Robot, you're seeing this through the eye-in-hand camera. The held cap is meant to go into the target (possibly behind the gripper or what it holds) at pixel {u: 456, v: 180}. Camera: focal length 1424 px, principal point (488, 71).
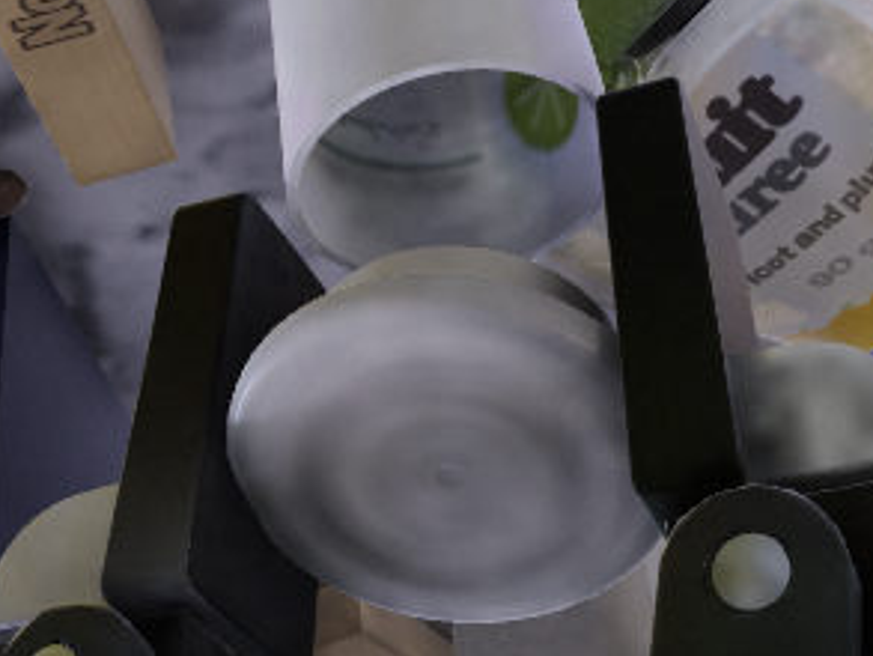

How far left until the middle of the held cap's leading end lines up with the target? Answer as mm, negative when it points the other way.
-2.6
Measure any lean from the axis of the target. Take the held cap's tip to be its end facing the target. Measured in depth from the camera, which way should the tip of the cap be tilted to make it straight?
Toward the camera
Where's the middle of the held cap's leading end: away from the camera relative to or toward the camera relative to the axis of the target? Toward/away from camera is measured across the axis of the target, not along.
away
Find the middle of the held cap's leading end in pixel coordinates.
(464, 377)
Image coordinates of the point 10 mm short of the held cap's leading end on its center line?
(451, 467)
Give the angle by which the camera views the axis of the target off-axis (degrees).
50 degrees
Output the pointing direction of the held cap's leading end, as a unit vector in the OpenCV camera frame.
[0.09, -0.51, 0.85]
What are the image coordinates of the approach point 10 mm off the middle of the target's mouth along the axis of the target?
(475, 271)
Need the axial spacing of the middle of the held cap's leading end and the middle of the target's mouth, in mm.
16.4 mm
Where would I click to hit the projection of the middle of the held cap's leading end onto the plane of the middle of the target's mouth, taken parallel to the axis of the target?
(435, 223)
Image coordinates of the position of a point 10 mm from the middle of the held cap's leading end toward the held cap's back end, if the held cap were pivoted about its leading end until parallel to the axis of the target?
(484, 486)
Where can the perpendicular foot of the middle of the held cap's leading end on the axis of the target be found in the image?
(488, 334)
